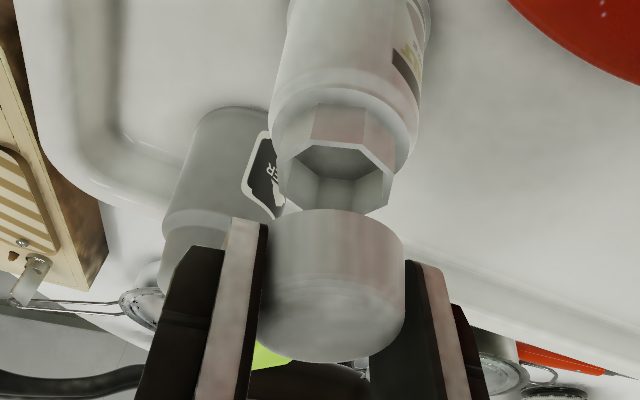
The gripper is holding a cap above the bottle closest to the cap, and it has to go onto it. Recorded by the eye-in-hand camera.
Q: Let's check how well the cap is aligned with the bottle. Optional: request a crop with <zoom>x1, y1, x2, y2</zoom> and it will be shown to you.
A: <zoom>200, 80, 520, 400</zoom>
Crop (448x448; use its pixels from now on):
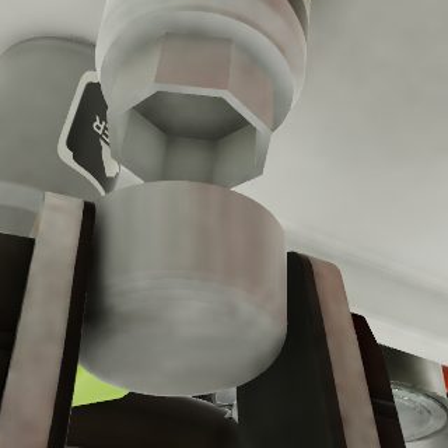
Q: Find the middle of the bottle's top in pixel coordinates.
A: (186, 145)
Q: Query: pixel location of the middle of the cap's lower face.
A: (174, 254)
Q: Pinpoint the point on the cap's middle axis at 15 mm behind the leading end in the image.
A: (174, 353)
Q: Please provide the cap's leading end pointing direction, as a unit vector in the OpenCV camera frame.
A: [0.01, -0.73, 0.69]
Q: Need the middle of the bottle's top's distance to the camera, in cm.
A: 8.8 cm
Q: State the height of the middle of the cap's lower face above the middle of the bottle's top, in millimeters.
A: 15.8 mm
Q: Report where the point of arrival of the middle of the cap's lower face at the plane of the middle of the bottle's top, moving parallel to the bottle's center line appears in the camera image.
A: (187, 170)
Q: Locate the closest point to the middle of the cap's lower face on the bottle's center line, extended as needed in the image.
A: (173, 231)
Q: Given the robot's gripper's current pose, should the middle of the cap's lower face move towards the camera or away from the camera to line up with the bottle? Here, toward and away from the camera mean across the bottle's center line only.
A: Towards
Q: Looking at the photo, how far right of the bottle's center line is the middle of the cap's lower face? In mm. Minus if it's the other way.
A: 0.6
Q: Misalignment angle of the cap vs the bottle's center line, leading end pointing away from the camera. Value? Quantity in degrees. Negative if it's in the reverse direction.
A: 5
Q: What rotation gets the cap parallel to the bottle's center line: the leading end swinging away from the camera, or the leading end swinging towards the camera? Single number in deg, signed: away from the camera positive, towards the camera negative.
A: -5
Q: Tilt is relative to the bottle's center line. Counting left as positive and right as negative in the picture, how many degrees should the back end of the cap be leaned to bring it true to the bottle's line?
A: 7°
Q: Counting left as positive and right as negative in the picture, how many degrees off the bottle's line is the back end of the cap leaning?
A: -7°
